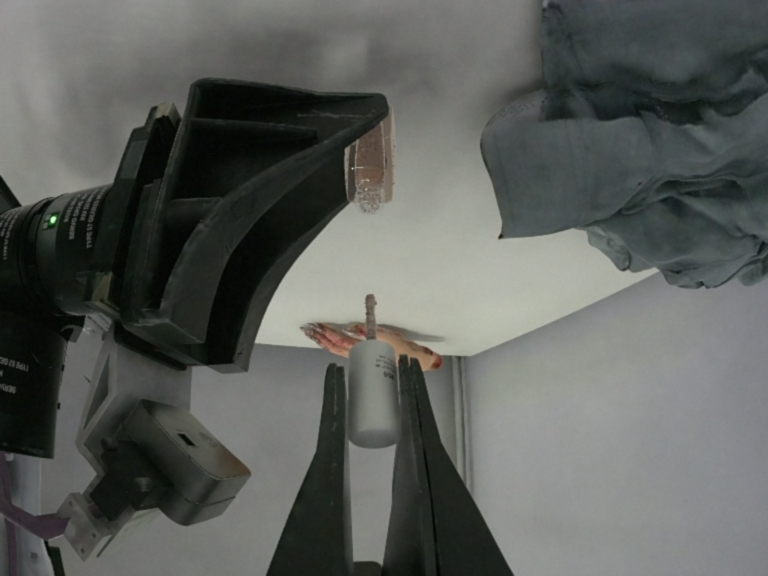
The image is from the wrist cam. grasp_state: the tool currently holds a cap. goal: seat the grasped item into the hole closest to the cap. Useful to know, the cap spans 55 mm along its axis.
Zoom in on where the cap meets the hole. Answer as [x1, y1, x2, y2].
[260, 180, 480, 400]
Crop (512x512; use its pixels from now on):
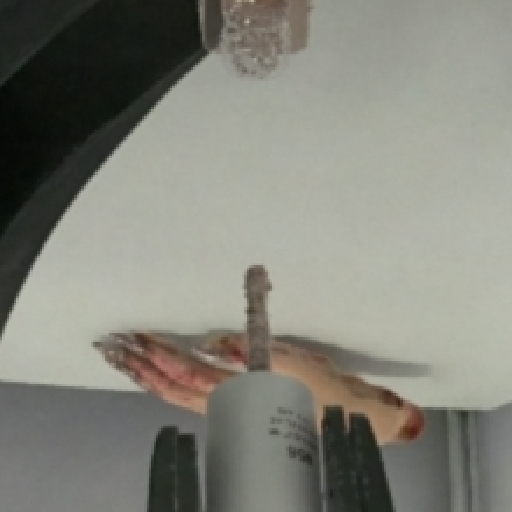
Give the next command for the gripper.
Swing the cap's back end 23.8° away from the camera, pivoting on its leading end. Move the cap 1.8 mm towards the camera. Then slide it straight in.
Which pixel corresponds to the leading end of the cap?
(256, 268)
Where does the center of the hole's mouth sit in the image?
(255, 66)
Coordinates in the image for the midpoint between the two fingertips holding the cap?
(256, 470)
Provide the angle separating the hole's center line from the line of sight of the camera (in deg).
57.0°
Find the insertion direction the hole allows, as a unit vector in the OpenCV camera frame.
[-0.02, -0.93, 0.37]
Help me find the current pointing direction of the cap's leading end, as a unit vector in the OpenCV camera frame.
[-0.05, -0.70, 0.71]
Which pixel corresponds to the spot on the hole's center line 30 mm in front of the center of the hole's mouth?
(256, 232)
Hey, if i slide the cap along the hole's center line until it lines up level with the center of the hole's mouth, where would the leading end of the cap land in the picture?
(254, 72)
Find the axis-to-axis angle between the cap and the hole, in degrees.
23.8°
